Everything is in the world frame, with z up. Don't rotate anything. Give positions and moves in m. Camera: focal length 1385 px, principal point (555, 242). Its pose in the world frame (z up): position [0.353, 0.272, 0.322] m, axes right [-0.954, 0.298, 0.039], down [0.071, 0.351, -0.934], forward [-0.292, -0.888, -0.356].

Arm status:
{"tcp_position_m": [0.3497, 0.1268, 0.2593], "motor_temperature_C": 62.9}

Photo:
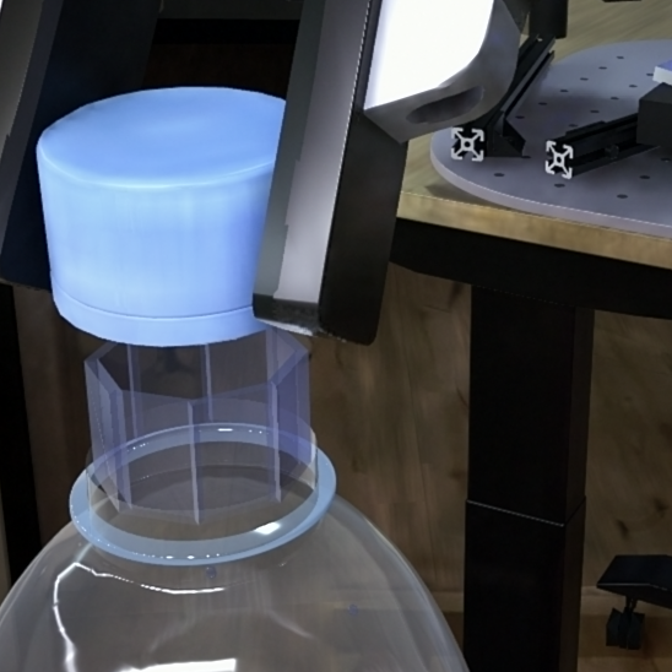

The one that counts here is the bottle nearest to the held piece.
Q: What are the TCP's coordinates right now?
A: [0.3497, 0.1268, 0.2593]
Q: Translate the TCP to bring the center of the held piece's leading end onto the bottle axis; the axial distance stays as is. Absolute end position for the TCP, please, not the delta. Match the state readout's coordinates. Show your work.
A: Now at [0.3497, 0.1268, 0.2593]
Move by [0.0001, 0.0021, 0.0000]
x: 0.3497 + 0.0001 = 0.3498
y: 0.1268 + 0.0021 = 0.1289
z: 0.2593 + 0.0000 = 0.2593
Answer: [0.3498, 0.1289, 0.2593]
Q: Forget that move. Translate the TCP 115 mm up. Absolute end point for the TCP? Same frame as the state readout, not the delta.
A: [0.3497, 0.1268, 0.3743]
